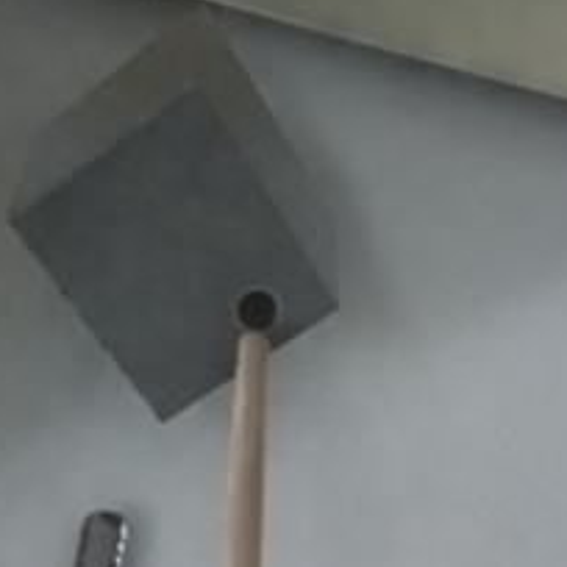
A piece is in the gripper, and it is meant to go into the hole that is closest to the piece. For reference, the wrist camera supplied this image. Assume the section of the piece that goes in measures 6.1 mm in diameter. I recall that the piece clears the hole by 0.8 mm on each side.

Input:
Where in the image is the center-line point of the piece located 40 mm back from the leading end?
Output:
(245, 498)

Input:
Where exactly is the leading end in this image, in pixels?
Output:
(254, 341)

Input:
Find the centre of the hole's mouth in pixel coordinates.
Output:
(257, 311)

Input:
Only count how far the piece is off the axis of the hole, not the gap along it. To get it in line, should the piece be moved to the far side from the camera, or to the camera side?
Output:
To the camera side, 4.0 mm.

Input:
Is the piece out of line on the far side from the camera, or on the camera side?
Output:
On the far side from the camera, 4.0 mm.

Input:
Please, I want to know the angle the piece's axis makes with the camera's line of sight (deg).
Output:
39 degrees

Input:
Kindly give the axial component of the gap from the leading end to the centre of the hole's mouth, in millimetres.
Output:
3.7 mm

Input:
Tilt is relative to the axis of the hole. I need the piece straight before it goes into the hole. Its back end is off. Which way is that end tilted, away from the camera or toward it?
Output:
Away from the camera.

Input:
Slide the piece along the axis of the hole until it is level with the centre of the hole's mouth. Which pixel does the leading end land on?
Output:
(254, 332)

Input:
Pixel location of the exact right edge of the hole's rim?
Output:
(278, 312)
